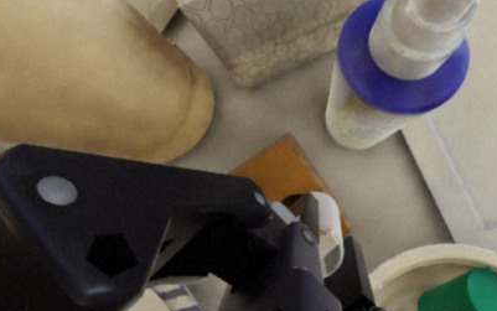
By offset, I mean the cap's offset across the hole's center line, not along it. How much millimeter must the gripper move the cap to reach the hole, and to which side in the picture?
8.9 mm to the left
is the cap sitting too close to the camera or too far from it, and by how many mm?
too close to the camera, 5.1 mm
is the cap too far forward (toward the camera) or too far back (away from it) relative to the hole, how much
too far forward, 5.1 mm
